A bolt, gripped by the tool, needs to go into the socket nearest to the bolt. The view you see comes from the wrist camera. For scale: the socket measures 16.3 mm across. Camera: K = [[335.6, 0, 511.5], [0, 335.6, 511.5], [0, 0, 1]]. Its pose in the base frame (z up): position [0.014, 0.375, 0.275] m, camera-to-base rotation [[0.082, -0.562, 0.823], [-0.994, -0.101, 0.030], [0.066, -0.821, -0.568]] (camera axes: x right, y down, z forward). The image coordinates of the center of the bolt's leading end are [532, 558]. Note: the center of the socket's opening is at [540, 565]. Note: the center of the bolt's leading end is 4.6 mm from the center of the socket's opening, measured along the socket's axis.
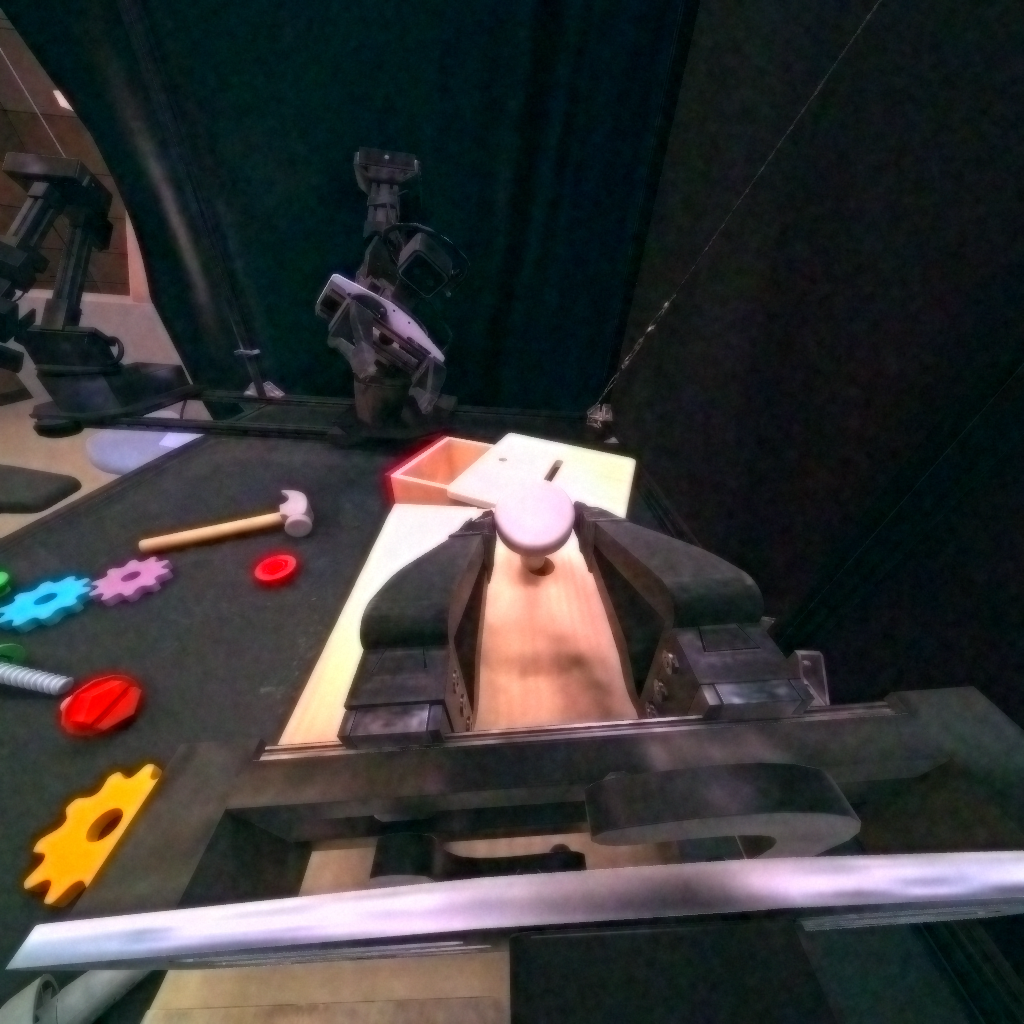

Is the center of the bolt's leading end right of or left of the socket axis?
left

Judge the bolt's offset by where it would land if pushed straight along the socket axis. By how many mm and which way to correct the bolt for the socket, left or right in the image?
5.0 mm right

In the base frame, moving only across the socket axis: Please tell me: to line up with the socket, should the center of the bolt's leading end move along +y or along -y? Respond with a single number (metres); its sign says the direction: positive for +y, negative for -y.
-0.0050

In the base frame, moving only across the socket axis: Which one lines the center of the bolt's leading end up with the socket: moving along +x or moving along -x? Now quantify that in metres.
+x, 0.0002 m

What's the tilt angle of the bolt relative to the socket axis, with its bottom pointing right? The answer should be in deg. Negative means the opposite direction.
1

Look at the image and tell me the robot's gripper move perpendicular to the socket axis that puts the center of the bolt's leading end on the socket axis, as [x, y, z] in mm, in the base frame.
[0.2, -5.0, 0.0]

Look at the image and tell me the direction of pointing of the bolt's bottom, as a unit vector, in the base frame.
[0.45, -0.06, -0.89]

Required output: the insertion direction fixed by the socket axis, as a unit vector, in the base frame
[0.00, 0.00, -1.00]

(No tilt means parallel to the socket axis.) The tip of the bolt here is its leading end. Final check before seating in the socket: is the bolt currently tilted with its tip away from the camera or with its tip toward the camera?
It is tilted with its tip 27° away from the camera.

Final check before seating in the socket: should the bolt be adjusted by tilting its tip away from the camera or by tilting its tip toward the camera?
It should be adjusted by tilting its tip 27° toward the camera.

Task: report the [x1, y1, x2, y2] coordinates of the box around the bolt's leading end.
[520, 547, 544, 570]

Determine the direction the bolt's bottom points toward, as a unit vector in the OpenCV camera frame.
[0.04, 0.48, 0.88]

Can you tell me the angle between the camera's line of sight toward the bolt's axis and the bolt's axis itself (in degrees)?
21 degrees

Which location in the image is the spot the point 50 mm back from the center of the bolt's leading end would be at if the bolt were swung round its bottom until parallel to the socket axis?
[542, 480]

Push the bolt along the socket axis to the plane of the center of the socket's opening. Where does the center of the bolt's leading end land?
[531, 564]

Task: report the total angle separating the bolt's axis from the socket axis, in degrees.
27 degrees
